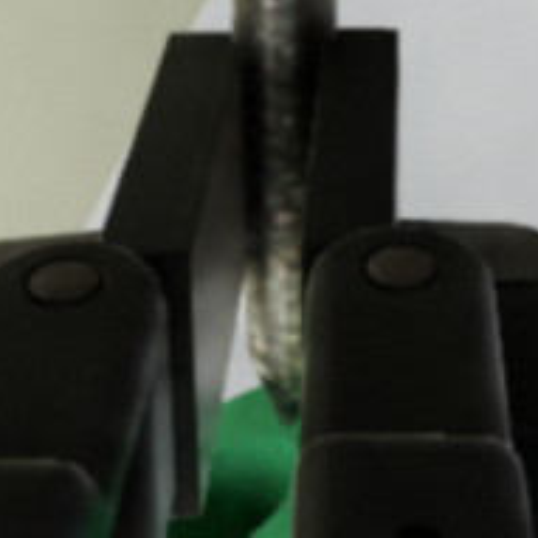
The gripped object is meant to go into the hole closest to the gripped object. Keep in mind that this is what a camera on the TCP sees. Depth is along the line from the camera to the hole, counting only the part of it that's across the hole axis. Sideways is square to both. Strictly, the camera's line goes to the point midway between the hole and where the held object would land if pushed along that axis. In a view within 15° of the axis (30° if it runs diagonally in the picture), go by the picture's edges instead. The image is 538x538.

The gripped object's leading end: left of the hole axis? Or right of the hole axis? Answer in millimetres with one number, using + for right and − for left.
7.7

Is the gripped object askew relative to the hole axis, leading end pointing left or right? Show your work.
Leading end at [287, 423]
30 mm back along its center line: [285, 130]
If it were straight, that would be at [138, 162]
The difference has a component of 140.4 px right
At about 11.54 px/mm, that's 140.4 / 11.54 = 12.2 mm
Its tail end leans asin(12.2 / 30) = 24° that way, so its leading end points left
So: Left

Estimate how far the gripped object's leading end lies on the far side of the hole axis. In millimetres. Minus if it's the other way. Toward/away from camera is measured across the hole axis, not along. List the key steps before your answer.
Leading end at [287, 423], hole at [228, 495]
Gap along the axis ≈ 1.1 mm
Pushed straight in, it lands at [293, 432]
Its miss has a component of 12.9 px farther from the camera
Scale that way ≈ 5.89 px/mm
Offset = 12.9 / 5.89 = 2.2 mm
So: 2.2
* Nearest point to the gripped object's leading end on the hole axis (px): [222, 486]
